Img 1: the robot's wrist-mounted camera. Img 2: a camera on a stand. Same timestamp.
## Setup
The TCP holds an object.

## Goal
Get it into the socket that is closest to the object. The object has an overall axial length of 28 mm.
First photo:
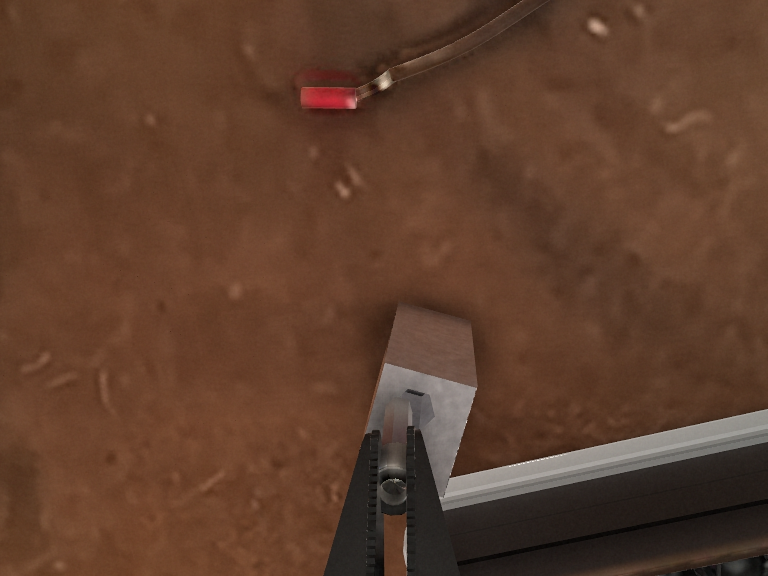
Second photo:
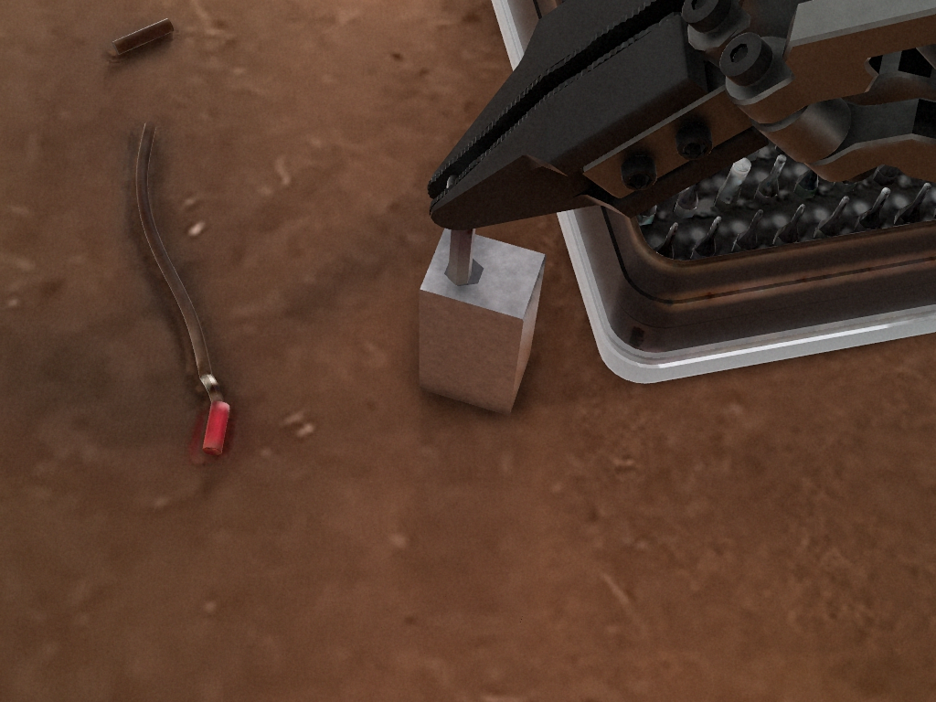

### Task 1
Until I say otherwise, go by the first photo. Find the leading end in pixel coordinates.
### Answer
[399, 409]
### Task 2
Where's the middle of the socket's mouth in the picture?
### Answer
[413, 410]
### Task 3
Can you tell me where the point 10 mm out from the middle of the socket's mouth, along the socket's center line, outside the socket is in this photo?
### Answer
[410, 434]
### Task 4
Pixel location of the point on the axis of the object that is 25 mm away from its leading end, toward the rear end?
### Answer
[394, 480]
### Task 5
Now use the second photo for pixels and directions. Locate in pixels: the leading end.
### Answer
[459, 276]
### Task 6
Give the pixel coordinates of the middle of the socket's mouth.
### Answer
[464, 271]
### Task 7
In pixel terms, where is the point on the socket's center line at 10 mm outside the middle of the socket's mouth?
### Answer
[465, 242]
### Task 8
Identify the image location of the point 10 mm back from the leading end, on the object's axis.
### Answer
[461, 245]
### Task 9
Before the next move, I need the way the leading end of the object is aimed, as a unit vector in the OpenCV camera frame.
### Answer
[-0.05, 0.52, 0.86]
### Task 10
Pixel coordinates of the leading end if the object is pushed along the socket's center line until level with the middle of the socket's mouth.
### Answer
[459, 280]
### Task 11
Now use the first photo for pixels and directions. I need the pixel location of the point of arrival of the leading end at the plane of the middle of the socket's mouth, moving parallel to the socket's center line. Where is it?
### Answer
[399, 405]
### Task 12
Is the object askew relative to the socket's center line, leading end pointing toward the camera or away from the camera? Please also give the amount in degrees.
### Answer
toward, 1°
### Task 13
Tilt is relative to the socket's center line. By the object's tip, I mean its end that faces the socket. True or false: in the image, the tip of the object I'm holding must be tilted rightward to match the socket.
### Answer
True
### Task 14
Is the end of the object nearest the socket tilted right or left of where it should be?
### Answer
left
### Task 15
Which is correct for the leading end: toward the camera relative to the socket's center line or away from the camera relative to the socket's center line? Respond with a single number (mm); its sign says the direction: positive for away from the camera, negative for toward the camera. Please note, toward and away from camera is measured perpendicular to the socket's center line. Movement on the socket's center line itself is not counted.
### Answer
-1
